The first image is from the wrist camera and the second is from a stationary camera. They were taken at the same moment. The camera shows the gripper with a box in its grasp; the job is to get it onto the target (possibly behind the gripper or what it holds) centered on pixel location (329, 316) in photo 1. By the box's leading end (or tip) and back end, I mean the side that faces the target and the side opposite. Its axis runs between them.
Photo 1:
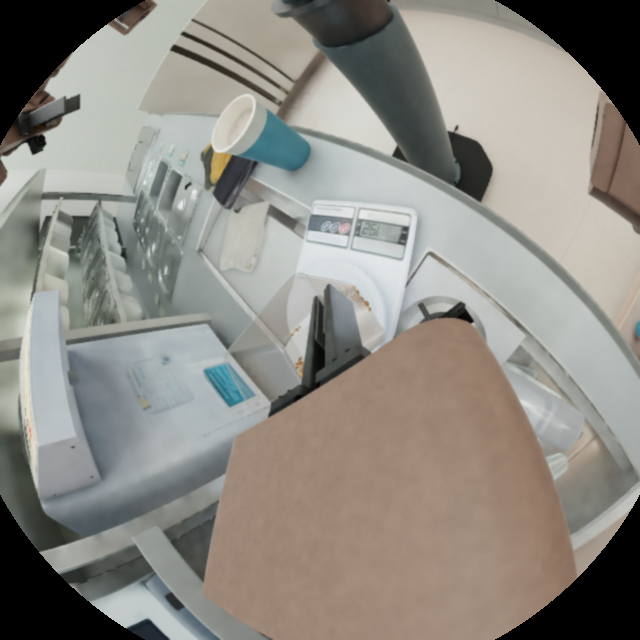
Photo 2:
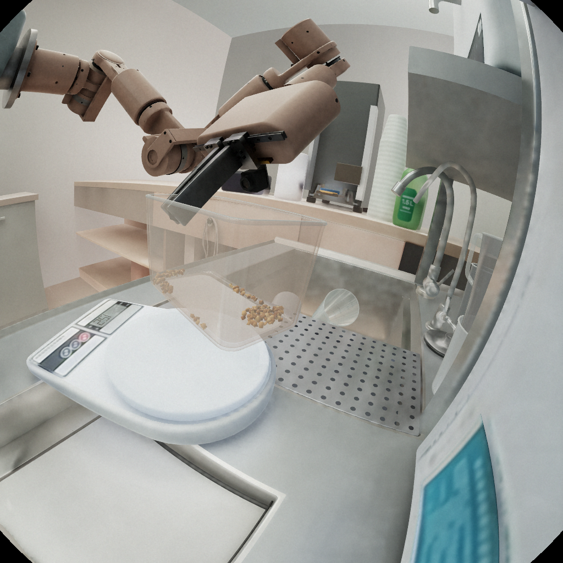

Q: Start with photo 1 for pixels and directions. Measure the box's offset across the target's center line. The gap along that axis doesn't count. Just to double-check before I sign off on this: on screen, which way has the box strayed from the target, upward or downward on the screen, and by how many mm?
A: Downward, 26.0 mm
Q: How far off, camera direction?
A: 10.7 mm too close to the camera.
